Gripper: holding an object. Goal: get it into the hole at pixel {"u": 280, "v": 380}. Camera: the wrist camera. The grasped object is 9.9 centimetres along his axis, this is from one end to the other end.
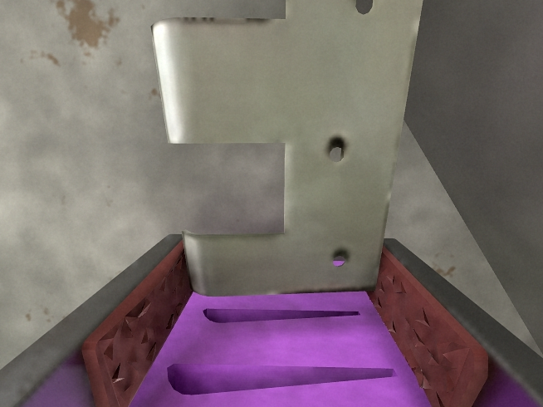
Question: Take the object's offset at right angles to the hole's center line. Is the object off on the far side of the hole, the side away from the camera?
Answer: Yes

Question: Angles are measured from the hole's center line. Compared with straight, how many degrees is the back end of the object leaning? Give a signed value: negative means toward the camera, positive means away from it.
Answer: -10.6°
